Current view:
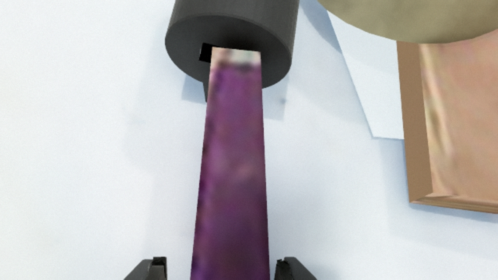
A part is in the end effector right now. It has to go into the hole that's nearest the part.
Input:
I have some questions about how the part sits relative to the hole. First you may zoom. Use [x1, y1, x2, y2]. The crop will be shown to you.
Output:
[100, 10, 340, 250]
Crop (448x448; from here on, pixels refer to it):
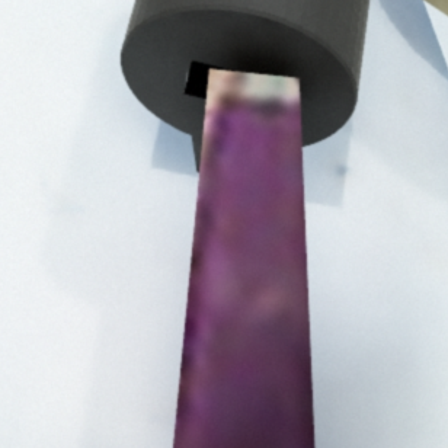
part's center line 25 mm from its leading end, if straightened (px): [225, 231]
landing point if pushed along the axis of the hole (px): [255, 76]
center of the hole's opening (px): [238, 89]

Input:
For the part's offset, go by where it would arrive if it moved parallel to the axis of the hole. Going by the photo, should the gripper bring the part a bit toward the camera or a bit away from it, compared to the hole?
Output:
A bit away from the camera, 5 mm.

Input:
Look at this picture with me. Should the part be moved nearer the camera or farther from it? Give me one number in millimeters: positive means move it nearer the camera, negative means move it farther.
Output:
-5 mm

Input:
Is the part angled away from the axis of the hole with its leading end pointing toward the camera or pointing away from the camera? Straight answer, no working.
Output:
away

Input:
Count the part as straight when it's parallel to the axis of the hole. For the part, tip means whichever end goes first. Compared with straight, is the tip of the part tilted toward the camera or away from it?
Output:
The tip is tilted 1.7° away from the camera.

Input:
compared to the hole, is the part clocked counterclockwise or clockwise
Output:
counterclockwise

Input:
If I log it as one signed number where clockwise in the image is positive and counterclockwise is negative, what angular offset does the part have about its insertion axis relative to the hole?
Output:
-6.9°

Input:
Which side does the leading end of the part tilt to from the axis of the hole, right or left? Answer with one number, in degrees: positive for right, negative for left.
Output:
-7.5

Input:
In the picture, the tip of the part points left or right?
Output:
left
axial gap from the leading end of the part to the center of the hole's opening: 2 mm
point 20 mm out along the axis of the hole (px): [216, 197]
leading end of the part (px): [253, 88]
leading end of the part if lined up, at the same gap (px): [235, 101]
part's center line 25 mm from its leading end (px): [248, 232]

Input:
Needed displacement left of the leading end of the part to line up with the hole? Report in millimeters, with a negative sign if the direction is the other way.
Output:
2

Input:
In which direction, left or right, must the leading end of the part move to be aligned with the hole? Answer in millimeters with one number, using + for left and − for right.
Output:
2
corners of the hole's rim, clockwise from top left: [188, 59], [295, 85], [283, 117], [183, 93]
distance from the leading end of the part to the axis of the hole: 5 mm
